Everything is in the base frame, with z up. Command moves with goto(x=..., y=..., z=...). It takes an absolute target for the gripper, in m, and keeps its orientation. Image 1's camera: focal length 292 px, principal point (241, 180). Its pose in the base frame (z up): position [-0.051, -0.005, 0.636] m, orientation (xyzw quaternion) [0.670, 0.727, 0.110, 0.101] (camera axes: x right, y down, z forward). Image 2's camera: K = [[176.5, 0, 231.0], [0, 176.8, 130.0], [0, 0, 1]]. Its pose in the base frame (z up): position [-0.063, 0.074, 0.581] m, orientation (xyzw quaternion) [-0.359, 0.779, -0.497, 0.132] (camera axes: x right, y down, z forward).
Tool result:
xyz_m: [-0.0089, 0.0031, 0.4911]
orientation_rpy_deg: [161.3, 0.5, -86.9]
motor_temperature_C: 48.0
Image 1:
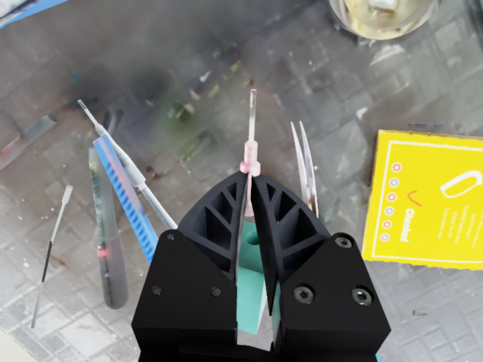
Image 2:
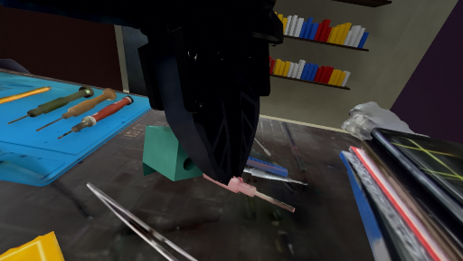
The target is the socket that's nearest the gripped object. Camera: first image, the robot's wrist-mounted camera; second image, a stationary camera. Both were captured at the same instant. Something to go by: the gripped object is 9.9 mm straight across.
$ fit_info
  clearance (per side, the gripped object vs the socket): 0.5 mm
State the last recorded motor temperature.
48.0 C

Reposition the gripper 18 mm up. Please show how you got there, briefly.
Now at [-0.0089, 0.0031, 0.4911]
Move by [0.0000, 0.0000, 0.0180]
x: -0.0089 + 0.0000 = -0.0089
y: 0.0031 + 0.0000 = 0.0031
z: 0.4911 + 0.0180 = 0.5091
=> goto(x=-0.0089, y=0.0031, z=0.5091)

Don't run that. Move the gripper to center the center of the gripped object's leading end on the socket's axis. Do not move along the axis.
goto(x=-0.0081, y=0.0075, z=0.4943)
